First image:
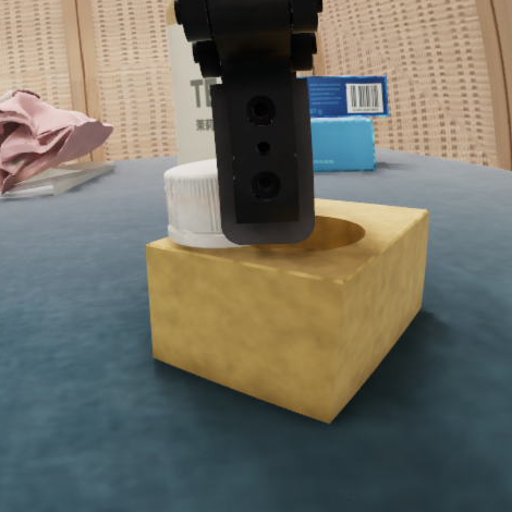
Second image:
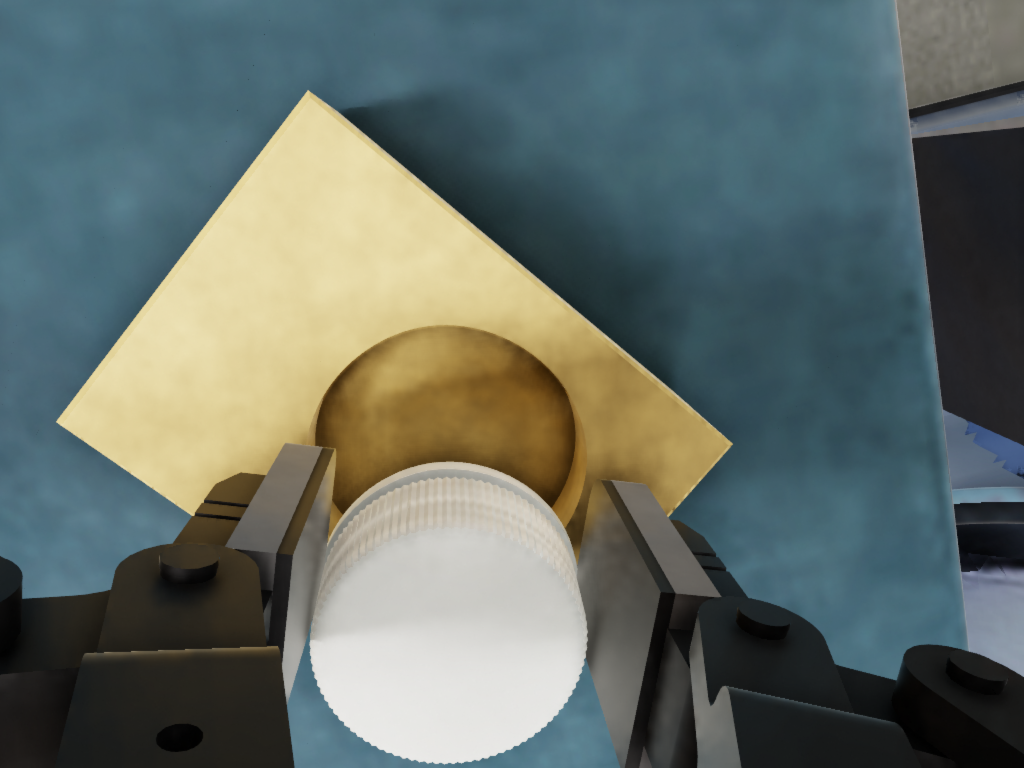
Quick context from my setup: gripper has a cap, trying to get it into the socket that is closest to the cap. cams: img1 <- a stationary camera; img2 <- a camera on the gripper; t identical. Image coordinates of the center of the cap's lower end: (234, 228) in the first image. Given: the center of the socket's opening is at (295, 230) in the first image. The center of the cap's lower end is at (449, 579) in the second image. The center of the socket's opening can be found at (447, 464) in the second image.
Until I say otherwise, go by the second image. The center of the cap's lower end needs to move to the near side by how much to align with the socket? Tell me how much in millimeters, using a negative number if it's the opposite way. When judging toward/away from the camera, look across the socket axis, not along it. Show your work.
The second image: leading end at (449, 579), socket at (447, 464)
The first image: leading end at (234, 228), socket at (295, 230)
Let g be the gap along the axis, d the offset away from the second image's camera, and s the offset to the right in the second image
s ≈ -0.2 mm
In the second image it looks 17.1 mm out along the axis: 0.31 g + 0.95 d = 17.1
In the first image it looks 0.6 mm out along the axis: 0.97 g - 0.05 d - 0.25 s = 0.6
Solving: g = 1.5 mm, d = 17.5 mm
Answer: 17.5
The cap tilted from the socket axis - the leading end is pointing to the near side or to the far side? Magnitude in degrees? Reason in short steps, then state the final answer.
If it were straight, the cap would be seen about 25° from end-on
It's seen about 29° from end-on
Its tail end leans 29 - 25 = 4° to the far side, so its leading end points to the near side
Answer: 4° to the near side
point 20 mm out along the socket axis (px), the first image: (293, 160)
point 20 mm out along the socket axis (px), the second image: (448, 514)
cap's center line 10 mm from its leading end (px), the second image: (450, 615)
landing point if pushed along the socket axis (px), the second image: (449, 575)
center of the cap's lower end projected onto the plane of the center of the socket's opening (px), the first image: (235, 233)
